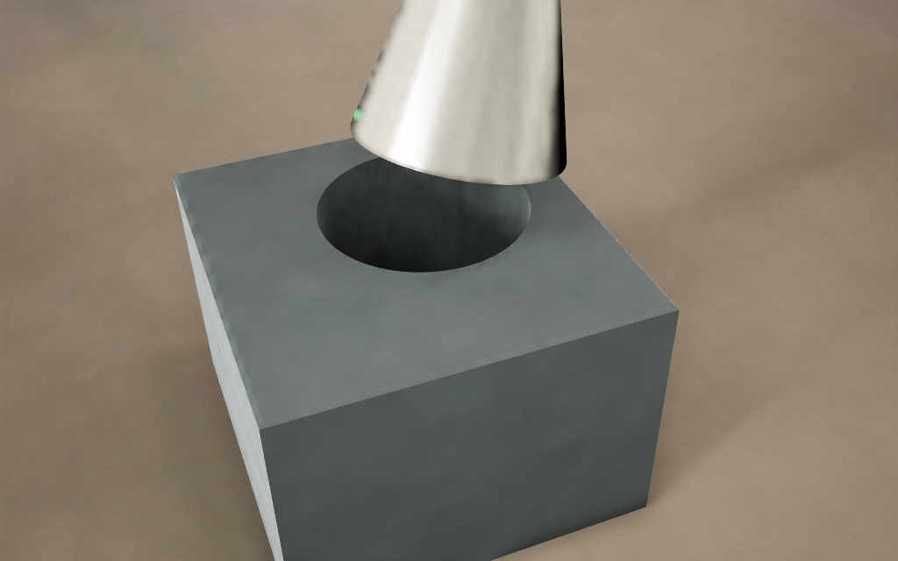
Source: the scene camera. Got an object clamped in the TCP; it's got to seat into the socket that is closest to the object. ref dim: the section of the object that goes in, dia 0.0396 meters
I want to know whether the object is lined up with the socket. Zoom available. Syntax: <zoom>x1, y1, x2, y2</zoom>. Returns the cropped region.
<zoom>180, 0, 650, 470</zoom>
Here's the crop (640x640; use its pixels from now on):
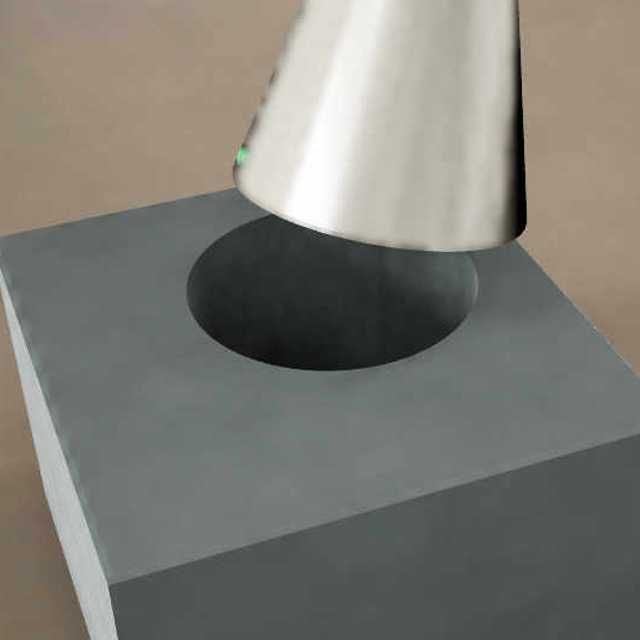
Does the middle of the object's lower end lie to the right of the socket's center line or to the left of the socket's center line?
right
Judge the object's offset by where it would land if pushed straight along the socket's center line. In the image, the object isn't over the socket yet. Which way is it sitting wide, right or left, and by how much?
Right, 6.8 mm
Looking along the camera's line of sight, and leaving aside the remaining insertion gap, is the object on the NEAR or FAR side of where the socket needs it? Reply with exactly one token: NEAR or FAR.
NEAR
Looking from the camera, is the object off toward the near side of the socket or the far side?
Near side
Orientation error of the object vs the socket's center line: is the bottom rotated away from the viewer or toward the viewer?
toward
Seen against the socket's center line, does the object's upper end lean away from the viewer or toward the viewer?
away
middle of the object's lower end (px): (379, 197)
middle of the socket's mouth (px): (332, 281)
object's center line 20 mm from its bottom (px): (406, 48)
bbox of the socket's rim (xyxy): [186, 205, 477, 370]
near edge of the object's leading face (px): (390, 248)
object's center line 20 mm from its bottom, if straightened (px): (378, 57)
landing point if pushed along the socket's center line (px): (380, 294)
